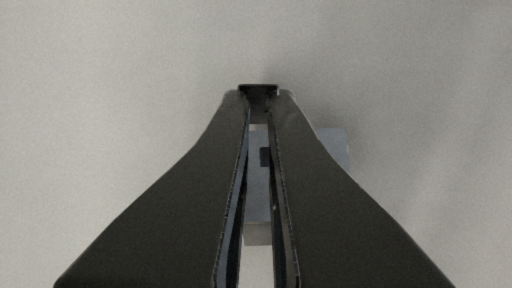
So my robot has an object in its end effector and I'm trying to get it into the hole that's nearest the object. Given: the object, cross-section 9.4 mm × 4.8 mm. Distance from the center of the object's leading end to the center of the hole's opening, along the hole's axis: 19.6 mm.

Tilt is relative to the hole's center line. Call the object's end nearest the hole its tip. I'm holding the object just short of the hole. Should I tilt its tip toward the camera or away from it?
Toward the camera.

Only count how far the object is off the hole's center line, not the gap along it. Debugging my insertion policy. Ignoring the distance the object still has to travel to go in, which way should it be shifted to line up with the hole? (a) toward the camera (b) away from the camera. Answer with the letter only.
b

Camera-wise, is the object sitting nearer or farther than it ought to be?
nearer
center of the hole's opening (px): [278, 156]
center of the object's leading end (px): [259, 131]
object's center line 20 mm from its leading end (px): [258, 95]
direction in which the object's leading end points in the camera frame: [0.02, 0.38, 0.92]
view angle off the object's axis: 24°
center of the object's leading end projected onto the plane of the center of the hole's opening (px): [261, 167]
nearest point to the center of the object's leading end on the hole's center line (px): [278, 119]
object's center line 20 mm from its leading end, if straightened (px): [257, 84]
